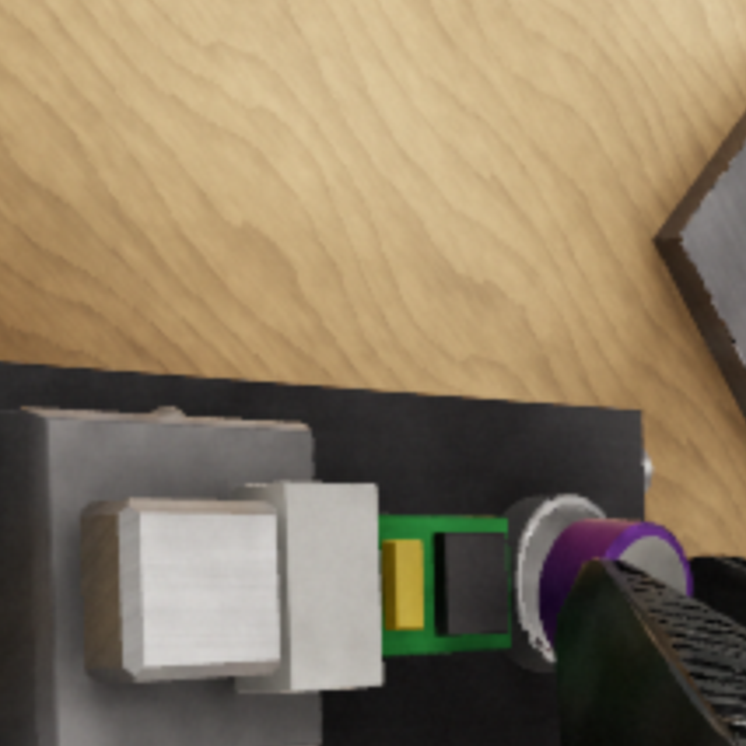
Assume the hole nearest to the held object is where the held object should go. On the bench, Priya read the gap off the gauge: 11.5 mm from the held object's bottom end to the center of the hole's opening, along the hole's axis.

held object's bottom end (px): (584, 591)
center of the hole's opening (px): (573, 582)
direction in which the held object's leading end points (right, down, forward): [-0.70, -0.09, 0.70]
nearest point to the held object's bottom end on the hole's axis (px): (644, 579)
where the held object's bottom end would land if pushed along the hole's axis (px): (512, 594)
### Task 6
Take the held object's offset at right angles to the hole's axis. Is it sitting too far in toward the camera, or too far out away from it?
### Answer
Too far in toward the camera
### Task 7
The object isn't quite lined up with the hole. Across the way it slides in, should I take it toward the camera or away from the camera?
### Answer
away
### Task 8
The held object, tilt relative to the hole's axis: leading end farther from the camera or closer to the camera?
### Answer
farther
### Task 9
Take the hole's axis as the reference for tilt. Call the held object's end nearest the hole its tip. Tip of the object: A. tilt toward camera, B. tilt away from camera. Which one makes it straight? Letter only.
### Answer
A
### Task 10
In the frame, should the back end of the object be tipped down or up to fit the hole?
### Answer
up
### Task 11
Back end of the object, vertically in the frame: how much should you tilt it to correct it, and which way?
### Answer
6°, up
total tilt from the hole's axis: 7°
